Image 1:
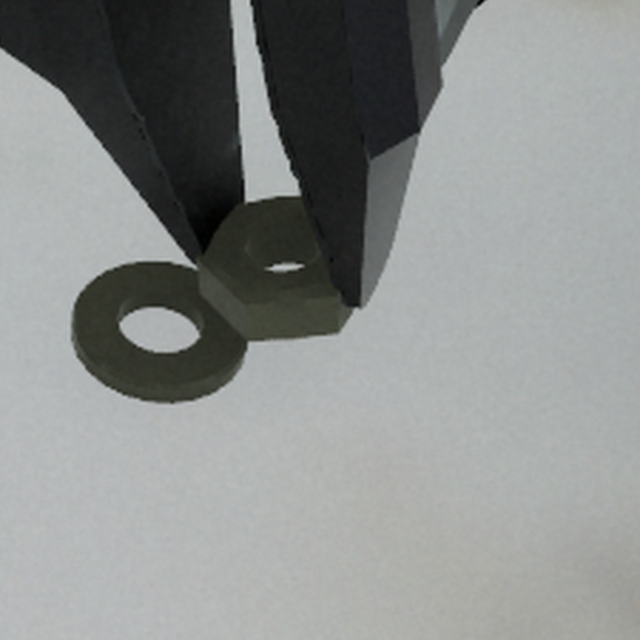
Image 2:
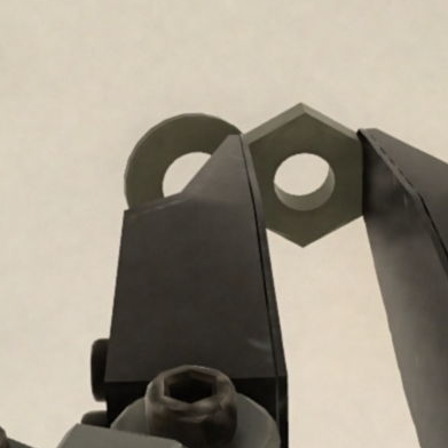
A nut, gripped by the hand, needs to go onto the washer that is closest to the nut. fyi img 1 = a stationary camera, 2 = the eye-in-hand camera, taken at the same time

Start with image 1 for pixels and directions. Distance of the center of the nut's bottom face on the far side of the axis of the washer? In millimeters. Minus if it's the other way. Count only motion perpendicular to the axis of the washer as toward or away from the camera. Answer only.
-0.4
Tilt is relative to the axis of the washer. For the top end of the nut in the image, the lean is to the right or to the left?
left
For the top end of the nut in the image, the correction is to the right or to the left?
right
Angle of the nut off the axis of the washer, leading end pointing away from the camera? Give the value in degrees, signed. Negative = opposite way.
-1
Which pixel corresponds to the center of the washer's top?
(160, 320)
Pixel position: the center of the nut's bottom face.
(287, 292)
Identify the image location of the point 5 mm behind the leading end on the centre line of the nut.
(283, 253)
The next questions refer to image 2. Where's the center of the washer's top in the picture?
(196, 185)
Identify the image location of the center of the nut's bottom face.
(299, 166)
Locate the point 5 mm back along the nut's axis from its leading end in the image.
(303, 179)
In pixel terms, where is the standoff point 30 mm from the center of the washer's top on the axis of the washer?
(260, 258)
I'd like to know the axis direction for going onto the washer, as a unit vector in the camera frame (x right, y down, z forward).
[-0.16, -0.21, 0.97]
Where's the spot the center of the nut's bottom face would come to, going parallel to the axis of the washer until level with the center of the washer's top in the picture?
(281, 153)
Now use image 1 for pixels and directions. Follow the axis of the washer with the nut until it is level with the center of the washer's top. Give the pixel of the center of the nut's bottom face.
(276, 345)
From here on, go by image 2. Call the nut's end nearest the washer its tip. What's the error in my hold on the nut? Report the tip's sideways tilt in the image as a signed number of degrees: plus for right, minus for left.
12°
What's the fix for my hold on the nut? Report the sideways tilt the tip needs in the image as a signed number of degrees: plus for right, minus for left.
-12°
